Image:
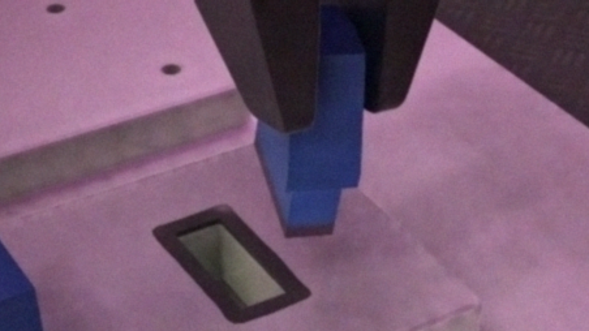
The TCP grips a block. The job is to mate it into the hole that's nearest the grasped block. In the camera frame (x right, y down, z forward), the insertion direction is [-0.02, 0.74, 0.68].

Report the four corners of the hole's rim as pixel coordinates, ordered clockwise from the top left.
[172, 233], [220, 217], [290, 291], [241, 309]
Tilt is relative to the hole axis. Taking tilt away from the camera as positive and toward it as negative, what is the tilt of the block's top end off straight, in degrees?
-8°
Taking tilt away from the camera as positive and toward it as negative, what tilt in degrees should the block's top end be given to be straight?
+8°
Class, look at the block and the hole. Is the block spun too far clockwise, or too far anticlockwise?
clockwise
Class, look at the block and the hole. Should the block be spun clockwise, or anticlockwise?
anticlockwise
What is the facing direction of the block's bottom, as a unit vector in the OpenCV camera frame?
[-0.15, 0.63, 0.76]
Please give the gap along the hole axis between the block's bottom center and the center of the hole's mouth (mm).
8 mm
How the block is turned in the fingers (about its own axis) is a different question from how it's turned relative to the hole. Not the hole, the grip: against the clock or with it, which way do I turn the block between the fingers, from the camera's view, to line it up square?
against
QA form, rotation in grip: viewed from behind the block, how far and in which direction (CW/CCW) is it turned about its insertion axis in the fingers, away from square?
14° CW
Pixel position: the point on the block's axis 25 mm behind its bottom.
[318, 36]
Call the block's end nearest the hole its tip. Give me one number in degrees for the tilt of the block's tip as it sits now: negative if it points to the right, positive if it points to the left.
+7°
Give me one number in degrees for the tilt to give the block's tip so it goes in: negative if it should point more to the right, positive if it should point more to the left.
-7°
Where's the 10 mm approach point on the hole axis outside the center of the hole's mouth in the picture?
[227, 201]
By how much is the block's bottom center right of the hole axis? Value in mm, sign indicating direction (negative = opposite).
9
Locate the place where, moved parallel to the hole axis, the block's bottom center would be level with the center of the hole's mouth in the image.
[292, 237]
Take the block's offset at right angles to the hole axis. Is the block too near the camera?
No
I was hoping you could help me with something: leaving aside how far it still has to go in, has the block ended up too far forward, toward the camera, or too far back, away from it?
back
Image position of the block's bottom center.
[292, 188]
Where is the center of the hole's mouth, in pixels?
[230, 261]
